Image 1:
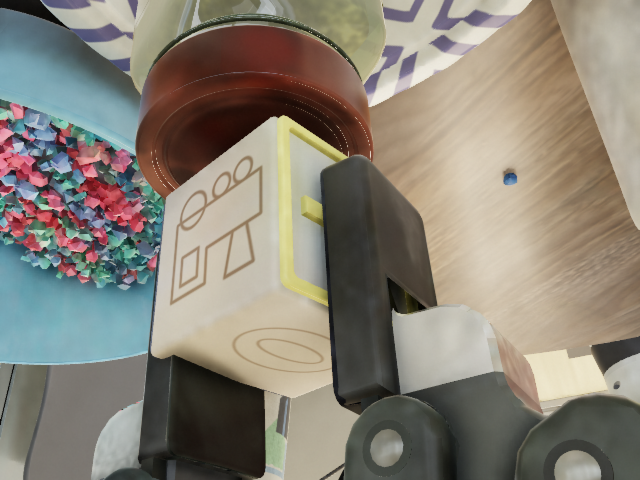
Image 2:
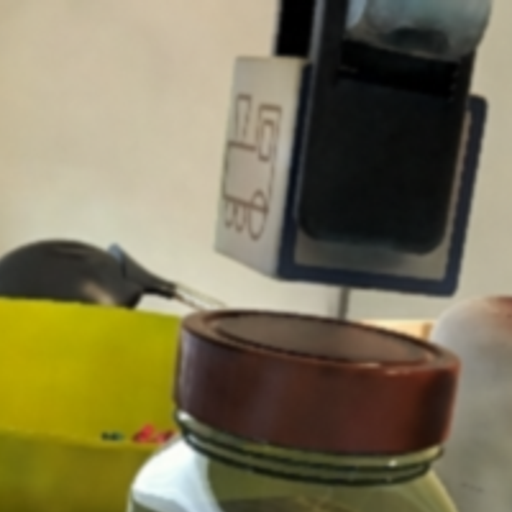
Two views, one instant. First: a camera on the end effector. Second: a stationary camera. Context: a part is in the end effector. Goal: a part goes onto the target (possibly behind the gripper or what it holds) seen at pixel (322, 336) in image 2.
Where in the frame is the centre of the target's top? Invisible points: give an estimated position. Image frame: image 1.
[256, 163]
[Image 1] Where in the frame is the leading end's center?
[284, 193]
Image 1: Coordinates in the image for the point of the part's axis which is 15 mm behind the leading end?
[285, 267]
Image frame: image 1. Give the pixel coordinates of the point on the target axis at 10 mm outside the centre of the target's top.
[255, 206]
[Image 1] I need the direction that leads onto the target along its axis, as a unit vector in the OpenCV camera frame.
[-0.04, -0.83, 0.55]
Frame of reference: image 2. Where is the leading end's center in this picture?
[329, 274]
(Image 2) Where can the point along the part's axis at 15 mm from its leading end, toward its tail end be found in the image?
[343, 176]
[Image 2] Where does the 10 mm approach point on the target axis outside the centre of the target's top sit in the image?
[331, 271]
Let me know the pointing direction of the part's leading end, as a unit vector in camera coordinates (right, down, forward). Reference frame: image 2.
[-0.16, 0.95, 0.27]
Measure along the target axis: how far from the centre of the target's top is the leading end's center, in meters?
0.0089 m
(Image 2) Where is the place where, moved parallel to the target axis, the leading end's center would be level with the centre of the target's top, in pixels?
[322, 330]
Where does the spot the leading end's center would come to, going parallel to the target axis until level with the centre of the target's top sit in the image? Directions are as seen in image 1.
[283, 155]
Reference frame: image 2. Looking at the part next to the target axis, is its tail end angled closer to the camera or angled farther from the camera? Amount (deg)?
1 deg farther
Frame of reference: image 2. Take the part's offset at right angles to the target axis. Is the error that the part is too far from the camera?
Yes
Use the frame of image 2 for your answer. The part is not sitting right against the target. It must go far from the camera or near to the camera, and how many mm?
Near to the camera, by 5.5 mm.
